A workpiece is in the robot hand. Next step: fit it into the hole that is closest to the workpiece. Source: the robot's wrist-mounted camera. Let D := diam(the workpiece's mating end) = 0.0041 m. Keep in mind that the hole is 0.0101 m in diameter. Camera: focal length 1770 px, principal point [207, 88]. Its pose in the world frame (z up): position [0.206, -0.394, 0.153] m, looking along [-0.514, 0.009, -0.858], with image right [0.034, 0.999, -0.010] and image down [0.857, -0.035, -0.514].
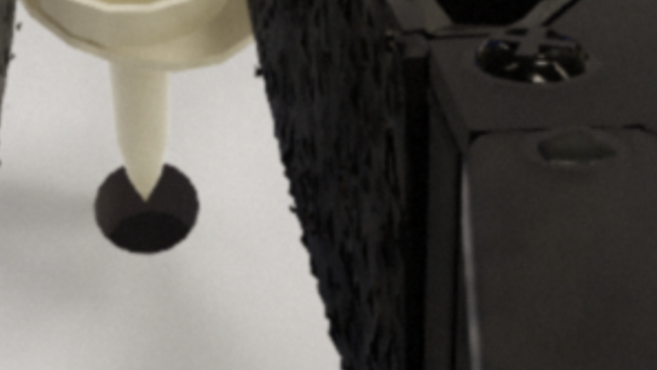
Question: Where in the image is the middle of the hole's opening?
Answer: [146, 206]

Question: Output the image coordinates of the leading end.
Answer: [145, 202]

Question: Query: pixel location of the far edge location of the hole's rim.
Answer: [142, 160]

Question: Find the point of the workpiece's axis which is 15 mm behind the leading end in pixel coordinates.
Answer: [140, 107]

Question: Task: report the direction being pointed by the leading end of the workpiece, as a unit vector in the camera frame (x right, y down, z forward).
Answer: [0.00, 0.62, 0.79]

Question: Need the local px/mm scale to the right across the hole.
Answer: 10.3

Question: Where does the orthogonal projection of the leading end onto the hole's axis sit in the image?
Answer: [146, 202]

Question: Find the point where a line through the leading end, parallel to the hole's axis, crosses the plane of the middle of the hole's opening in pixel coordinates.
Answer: [145, 205]

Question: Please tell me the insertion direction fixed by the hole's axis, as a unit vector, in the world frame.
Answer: [0.00, 0.00, -1.00]

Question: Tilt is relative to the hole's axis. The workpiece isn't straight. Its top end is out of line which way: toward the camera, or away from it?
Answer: away

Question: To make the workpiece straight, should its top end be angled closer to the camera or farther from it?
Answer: It should be angled closer to the camera.

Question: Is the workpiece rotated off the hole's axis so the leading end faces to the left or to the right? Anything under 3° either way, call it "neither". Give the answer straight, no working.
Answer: neither

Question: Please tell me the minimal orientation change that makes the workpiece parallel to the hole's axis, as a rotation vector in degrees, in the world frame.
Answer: [1, 7, 0]

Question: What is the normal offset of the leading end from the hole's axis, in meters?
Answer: 0.0001
